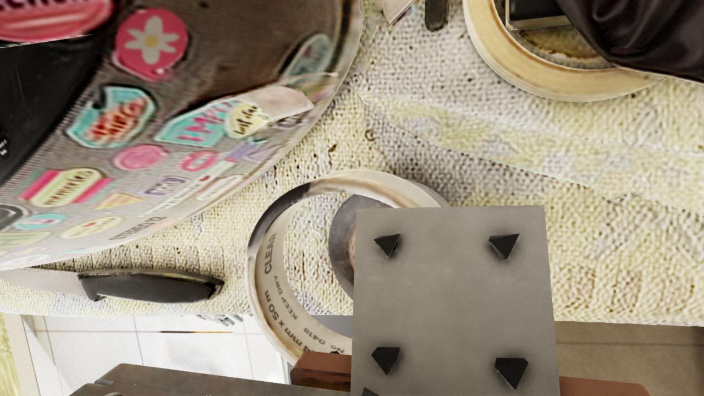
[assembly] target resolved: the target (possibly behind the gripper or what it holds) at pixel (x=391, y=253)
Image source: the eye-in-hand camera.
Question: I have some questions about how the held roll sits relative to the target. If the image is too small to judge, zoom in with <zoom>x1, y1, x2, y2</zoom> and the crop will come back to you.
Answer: <zoom>260, 126, 530, 396</zoom>
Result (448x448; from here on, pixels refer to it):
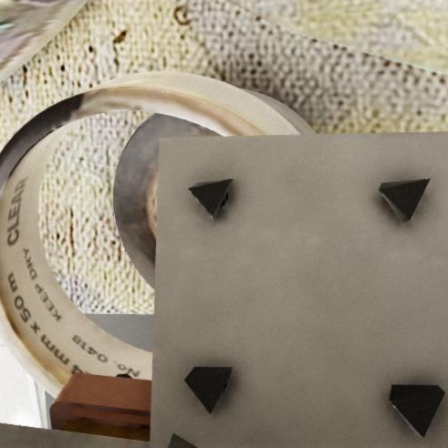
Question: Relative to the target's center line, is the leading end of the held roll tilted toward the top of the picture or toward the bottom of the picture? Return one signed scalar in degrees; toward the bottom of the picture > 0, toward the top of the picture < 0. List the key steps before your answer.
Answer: Leading end at [167, 227]
20 mm back along its center line: [148, 254]
If it were straight, that would be at [147, 250]
The difference has a component of 3.9 px toward the bottom of the picture
At about 3.71 px/mm, that's 3.9 / 3.71 = 1.1 mm
Its back end leans asin(1.1 / 20) = 3° that way, so its leading end points toward the top of the picture
So: -3
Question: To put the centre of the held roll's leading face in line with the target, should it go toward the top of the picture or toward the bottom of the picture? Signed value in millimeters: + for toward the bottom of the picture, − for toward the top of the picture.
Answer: -2.2
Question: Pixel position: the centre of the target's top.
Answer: [218, 211]
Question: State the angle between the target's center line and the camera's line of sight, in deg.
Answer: 19
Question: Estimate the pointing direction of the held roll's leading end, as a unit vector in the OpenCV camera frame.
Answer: [0.27, -0.18, 0.95]
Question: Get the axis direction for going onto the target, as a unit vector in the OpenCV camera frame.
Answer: [0.28, -0.13, 0.95]
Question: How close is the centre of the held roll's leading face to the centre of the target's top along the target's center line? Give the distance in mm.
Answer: 12.0 mm
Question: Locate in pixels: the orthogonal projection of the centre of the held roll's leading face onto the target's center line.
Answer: [210, 223]
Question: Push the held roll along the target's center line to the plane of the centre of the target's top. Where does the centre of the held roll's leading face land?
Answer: [177, 215]
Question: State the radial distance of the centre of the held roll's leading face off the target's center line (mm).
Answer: 12.9
